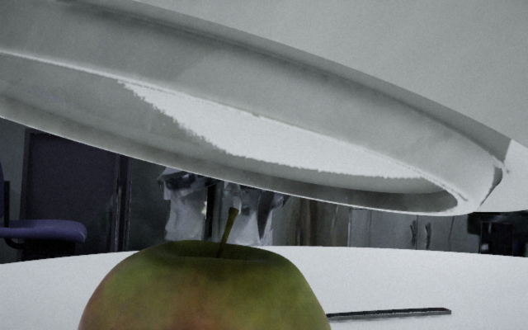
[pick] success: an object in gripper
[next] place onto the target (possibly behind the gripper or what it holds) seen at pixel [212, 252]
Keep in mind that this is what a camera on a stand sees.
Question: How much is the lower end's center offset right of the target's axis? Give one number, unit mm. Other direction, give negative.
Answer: -7.1

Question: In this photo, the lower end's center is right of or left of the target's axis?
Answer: left

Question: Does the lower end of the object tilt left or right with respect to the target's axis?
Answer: left

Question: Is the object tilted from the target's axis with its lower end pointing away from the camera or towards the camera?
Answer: towards

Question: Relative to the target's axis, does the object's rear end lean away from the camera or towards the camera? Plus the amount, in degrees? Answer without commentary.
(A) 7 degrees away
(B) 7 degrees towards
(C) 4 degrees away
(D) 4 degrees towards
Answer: C

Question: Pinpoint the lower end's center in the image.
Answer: (191, 154)

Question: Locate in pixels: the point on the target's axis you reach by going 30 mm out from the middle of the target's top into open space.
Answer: (219, 140)

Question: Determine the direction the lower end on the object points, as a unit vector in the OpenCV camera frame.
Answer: [-0.23, 0.97, -0.12]

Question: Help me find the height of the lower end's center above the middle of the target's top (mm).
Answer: 25.7 mm

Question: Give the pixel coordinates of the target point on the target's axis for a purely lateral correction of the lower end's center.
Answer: (218, 156)

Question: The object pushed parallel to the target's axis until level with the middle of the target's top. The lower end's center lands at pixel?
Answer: (185, 253)

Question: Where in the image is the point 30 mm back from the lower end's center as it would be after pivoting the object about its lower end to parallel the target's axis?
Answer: (198, 40)
